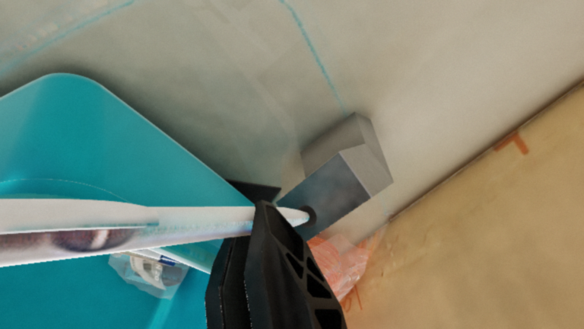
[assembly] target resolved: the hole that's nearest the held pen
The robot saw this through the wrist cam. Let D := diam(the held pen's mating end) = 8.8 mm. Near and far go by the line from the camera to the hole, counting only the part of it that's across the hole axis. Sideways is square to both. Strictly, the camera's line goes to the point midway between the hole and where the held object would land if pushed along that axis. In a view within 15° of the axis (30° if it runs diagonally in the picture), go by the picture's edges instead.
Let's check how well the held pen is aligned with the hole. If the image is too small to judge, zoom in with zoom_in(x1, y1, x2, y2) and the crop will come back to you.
zoom_in(250, 150, 350, 250)
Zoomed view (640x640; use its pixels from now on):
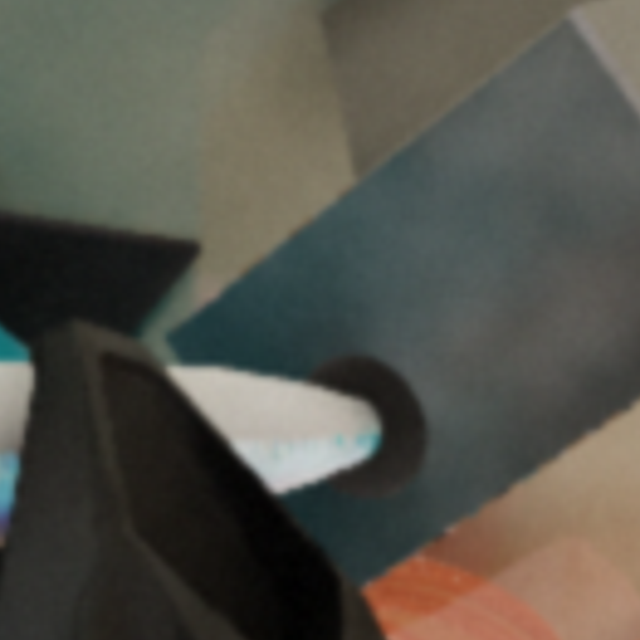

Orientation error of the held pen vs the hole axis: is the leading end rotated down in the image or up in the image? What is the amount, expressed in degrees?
down, 13°

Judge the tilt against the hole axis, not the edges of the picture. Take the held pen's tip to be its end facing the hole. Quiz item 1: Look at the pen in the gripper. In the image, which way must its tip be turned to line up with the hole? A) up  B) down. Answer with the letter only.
A

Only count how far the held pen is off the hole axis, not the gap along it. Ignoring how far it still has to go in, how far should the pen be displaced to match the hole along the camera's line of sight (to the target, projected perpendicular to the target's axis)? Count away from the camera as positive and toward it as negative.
+2.3 mm

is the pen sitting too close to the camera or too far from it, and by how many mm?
too close to the camera, 2.3 mm

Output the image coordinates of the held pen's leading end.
[360, 429]

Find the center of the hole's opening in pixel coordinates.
[360, 427]

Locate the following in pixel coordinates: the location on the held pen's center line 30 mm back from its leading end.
[70, 448]

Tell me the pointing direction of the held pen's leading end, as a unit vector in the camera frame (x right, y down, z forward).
[0.57, 0.08, 0.82]

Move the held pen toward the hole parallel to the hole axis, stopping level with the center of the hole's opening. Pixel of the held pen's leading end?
[387, 414]
